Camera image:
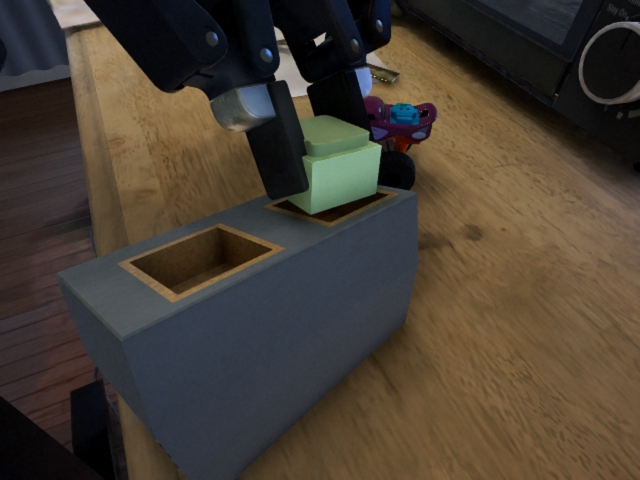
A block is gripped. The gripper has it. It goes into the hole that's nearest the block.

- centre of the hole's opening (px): (330, 200)
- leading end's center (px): (318, 188)
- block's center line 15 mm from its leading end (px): (320, 151)
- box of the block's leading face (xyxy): [261, 167, 376, 215]
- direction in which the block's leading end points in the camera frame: [-0.05, 0.86, 0.52]
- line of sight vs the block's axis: 65 degrees
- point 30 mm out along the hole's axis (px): (322, 121)
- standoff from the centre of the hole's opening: 4.3 mm
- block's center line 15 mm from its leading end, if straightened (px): (314, 150)
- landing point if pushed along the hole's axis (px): (319, 199)
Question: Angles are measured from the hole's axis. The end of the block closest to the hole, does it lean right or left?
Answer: It leans left.
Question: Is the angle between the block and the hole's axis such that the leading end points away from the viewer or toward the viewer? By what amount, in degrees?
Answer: 7 degrees away
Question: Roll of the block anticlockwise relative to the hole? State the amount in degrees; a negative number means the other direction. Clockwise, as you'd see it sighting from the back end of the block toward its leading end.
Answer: -6
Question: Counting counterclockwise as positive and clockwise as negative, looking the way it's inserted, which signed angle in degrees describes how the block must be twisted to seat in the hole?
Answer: 6°
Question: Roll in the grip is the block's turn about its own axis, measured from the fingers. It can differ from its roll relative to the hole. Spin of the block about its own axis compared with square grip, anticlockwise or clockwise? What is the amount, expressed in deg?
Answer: 9 degrees clockwise
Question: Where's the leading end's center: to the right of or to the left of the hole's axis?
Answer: left
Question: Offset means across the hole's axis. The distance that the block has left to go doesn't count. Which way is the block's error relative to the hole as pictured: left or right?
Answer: Left
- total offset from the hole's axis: 4.8 mm
